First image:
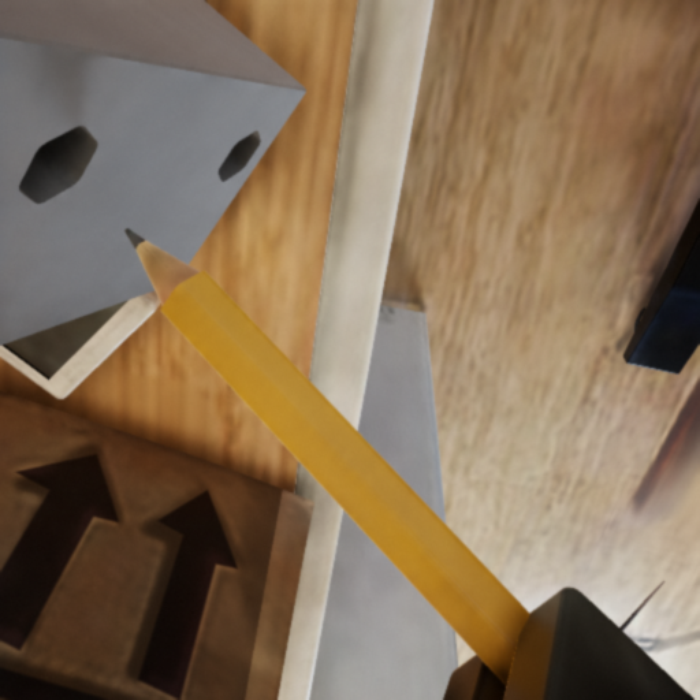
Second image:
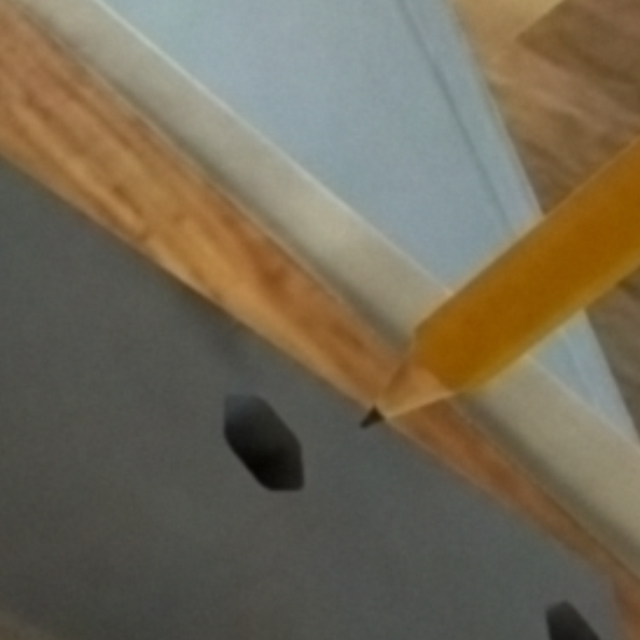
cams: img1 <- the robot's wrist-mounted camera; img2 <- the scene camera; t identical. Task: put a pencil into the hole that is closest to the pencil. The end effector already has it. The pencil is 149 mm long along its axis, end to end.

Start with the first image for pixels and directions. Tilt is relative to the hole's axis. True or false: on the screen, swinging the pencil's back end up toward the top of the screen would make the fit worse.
False
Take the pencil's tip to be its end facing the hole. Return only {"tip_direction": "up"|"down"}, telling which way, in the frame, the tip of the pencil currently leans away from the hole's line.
{"tip_direction": "up"}
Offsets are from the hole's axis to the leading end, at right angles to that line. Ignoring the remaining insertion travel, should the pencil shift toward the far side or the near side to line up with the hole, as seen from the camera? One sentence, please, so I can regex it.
It should shift toward the near side.
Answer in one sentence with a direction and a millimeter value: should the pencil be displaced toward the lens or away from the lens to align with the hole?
It should be displaced 3.9 mm toward the lens.
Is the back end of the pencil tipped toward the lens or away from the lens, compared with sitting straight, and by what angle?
Toward the lens, 7°
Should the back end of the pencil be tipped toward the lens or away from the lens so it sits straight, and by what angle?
Away from the lens, 7°
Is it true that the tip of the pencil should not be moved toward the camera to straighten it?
No
